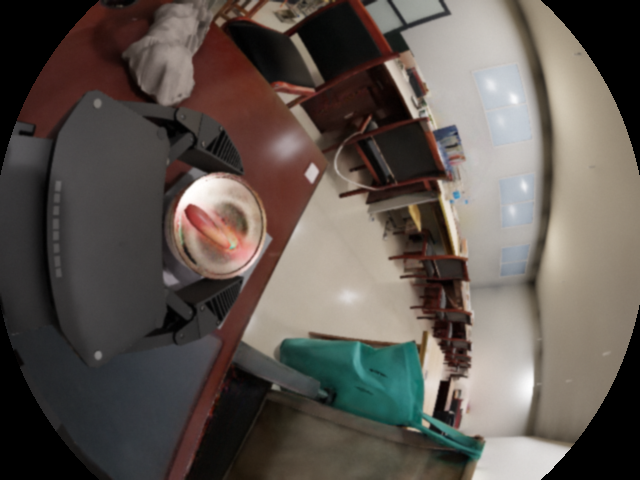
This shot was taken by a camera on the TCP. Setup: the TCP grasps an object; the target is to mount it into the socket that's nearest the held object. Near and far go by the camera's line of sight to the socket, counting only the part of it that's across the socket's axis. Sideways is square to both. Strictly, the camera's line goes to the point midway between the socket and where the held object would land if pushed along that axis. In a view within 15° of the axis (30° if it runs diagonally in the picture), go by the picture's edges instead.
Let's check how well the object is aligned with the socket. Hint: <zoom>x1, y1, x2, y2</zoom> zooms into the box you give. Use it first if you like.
<zoom>110, 130, 330, 350</zoom>
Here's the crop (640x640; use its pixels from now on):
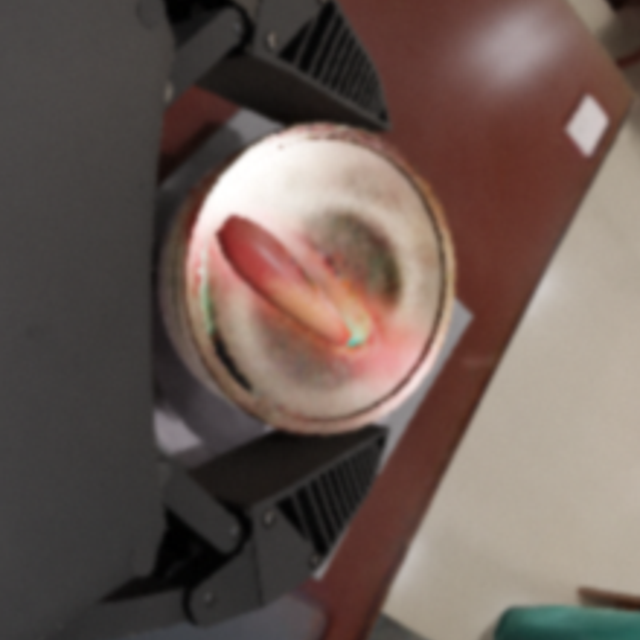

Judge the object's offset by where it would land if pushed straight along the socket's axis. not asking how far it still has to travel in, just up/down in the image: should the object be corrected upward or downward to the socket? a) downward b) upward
a

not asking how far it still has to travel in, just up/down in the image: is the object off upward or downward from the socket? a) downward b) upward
b

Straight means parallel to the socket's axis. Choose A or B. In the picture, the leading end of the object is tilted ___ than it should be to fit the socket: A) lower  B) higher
B

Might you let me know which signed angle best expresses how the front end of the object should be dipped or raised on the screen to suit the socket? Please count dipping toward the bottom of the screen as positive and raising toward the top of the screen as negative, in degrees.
+10°

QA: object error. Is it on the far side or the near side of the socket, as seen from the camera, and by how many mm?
Far side, 5.5 mm

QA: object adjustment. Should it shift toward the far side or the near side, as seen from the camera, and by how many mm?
Near side, 5.5 mm

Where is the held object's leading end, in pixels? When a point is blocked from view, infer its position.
[284, 278]

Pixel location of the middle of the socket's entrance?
[274, 333]

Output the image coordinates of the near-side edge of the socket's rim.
[159, 386]

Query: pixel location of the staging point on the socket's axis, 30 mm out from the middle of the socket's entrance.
[314, 319]

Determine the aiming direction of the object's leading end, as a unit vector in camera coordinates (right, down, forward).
[-0.79, -0.05, 0.62]

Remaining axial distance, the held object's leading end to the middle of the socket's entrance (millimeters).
8.9 mm

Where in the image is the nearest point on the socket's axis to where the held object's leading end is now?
[285, 329]

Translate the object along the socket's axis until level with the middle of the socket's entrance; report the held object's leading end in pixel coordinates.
[273, 284]

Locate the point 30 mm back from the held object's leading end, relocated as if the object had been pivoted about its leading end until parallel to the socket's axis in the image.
[328, 257]
